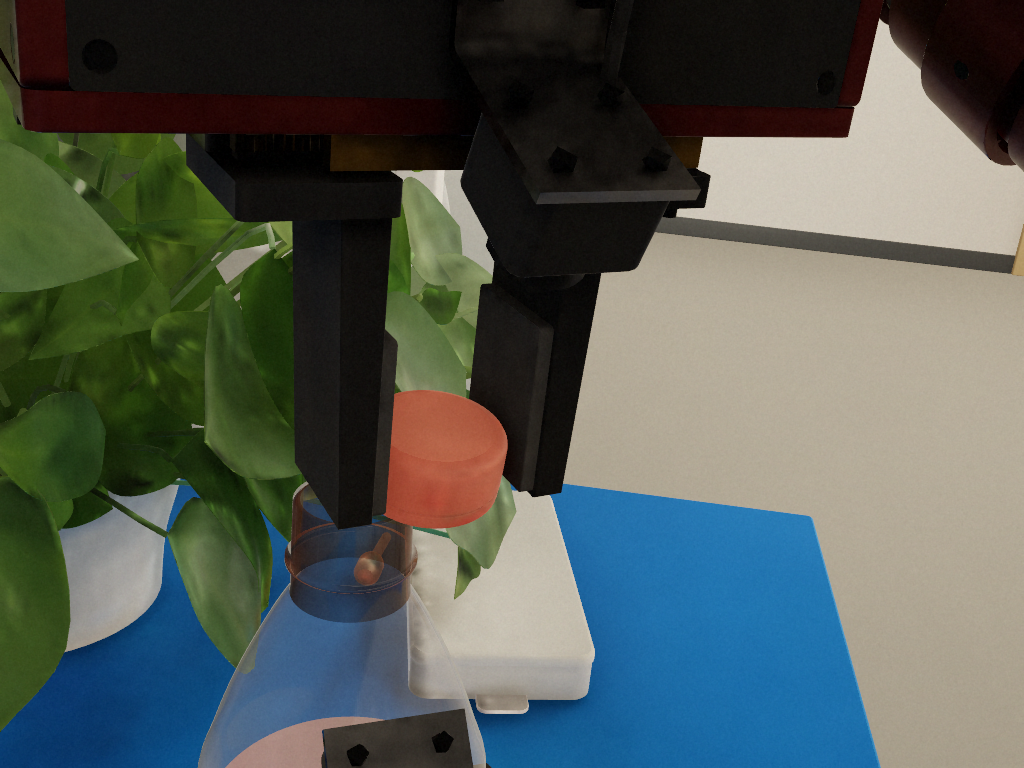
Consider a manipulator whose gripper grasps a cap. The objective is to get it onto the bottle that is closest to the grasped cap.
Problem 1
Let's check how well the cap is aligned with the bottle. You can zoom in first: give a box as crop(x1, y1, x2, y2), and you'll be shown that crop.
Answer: crop(260, 310, 670, 720)
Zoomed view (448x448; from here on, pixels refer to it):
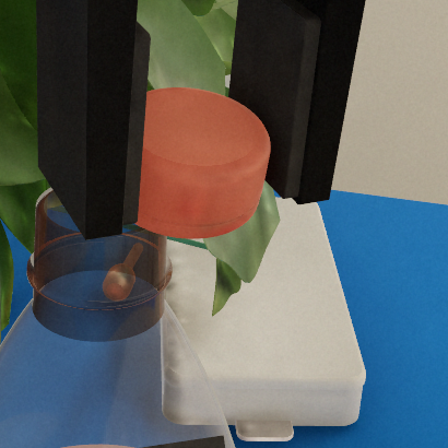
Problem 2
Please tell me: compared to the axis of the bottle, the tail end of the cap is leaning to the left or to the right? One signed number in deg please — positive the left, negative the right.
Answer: -4
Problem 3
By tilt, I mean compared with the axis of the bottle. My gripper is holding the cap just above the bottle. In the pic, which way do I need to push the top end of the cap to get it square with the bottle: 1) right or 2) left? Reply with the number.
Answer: 2
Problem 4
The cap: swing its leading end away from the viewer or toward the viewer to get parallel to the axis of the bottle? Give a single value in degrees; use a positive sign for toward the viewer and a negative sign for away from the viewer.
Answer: 10
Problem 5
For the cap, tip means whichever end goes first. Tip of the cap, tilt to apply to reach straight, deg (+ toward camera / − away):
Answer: 10°
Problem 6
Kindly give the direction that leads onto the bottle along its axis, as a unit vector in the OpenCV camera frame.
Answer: [-0.09, 0.93, 0.37]
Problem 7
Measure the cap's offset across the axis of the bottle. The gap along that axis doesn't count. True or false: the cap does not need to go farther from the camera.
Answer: False
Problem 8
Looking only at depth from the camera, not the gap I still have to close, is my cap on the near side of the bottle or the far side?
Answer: It's on the near side.
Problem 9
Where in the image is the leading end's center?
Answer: [182, 190]
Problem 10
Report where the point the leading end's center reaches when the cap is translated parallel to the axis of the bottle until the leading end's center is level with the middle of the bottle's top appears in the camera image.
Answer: [180, 216]
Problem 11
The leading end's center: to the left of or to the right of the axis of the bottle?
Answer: right
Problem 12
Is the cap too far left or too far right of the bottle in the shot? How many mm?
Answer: Right, 15 mm
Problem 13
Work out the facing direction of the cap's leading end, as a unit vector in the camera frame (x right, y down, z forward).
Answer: [-0.17, 0.84, 0.52]
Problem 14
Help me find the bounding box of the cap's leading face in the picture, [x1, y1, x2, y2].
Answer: [104, 144, 258, 240]
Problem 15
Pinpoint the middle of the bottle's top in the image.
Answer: [102, 205]
